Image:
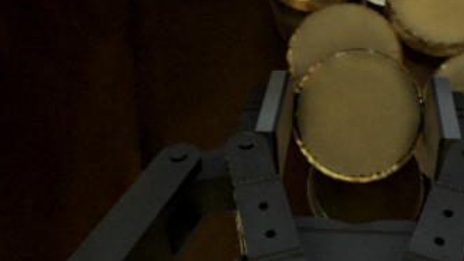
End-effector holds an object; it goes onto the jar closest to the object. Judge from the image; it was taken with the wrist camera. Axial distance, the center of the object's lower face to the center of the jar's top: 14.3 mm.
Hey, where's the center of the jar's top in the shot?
(367, 178)

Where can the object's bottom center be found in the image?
(358, 115)

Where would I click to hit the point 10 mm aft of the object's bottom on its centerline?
(358, 113)

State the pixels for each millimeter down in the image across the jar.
2.5

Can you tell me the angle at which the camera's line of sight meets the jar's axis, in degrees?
8 deg

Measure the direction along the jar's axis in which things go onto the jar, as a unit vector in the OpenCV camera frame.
[0.00, 0.31, 0.95]

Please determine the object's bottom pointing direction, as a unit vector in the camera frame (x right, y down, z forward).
[0.01, 0.16, 0.99]

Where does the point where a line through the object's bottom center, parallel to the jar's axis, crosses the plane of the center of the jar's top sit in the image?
(357, 124)

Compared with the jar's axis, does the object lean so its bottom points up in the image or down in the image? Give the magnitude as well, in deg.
up, 9 deg

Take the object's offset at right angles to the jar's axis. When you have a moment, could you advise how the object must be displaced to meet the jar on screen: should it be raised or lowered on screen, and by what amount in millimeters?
Lowered, 22.4 mm

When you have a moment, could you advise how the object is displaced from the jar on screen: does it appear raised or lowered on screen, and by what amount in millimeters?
Raised, 22.4 mm
